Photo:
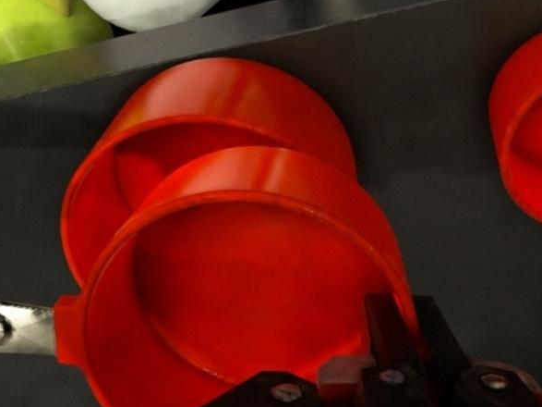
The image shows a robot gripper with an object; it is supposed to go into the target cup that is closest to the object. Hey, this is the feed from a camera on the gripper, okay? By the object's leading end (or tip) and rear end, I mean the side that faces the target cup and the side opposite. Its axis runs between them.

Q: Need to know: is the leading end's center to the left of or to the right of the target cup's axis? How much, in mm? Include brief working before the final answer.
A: Leading end at [262, 275], target cup at [210, 253]
Gap along the axis ≈ 23.1 mm
Pushed straight in, it lands at [271, 224]
Its miss has a component of 53.3 px to the right
Scale that way ≈ 3.51 px/mm
Offset = 53.3 / 3.51 = 15.2 mm
So: 15.2 mm right
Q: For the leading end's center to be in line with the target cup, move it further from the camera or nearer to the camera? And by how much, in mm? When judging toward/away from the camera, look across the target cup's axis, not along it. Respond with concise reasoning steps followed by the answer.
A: Leading end at [262, 275], target cup at [210, 253]
Gap along the axis ≈ 23.1 mm
Pushed straight in, it lands at [271, 224]
Its miss has a component of 41.3 px nearer to the camera
Scale that way ≈ 2.81 px/mm
Offset = 41.3 / 2.81 = 14.7 mm
So: 14.7 mm further
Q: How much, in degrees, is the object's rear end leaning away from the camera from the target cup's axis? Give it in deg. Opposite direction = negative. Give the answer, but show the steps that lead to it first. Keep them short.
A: If it were straight, the object would be seen about 39° from end-on
It's seen about 29° from end-on
Its rear end leans 39 - 29 = 10° nearer to the camera, so its leading end points further from the camera
So: -10
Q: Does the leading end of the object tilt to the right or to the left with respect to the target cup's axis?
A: Right
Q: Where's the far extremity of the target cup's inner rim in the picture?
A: [190, 354]
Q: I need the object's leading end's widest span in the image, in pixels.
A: 276
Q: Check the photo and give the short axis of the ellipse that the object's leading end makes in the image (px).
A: 243
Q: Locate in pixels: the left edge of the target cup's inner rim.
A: [66, 222]
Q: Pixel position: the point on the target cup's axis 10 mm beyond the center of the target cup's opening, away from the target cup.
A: [204, 274]
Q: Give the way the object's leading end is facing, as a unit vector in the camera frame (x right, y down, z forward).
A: [0.09, -0.38, 0.92]
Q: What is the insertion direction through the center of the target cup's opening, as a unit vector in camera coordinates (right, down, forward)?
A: [0.09, -0.55, 0.83]
